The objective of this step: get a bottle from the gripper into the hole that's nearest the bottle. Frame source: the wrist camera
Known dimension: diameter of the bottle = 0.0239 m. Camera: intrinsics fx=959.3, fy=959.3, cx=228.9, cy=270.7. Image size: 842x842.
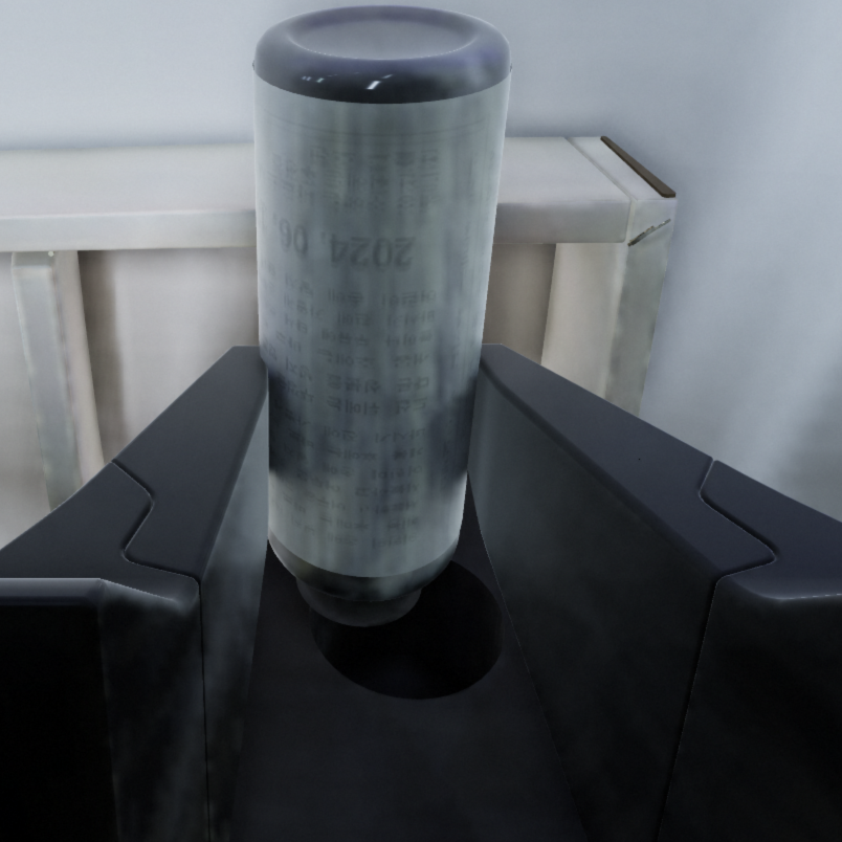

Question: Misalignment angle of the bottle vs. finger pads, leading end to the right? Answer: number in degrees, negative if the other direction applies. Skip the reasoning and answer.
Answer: 1
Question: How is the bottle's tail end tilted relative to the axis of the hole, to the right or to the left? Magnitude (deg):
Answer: 1° right
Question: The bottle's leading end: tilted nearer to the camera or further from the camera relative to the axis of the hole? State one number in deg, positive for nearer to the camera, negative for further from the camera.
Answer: -1
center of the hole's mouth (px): [405, 616]
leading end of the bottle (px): [358, 576]
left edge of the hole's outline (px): [309, 608]
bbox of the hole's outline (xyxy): [309, 547, 504, 699]
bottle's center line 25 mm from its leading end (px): [365, 420]
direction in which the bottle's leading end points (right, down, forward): [0.04, 0.87, 0.49]
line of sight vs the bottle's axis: 43°
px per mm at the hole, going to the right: 7.8
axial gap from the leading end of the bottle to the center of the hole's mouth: 6.8 mm
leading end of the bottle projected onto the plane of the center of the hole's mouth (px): [358, 614]
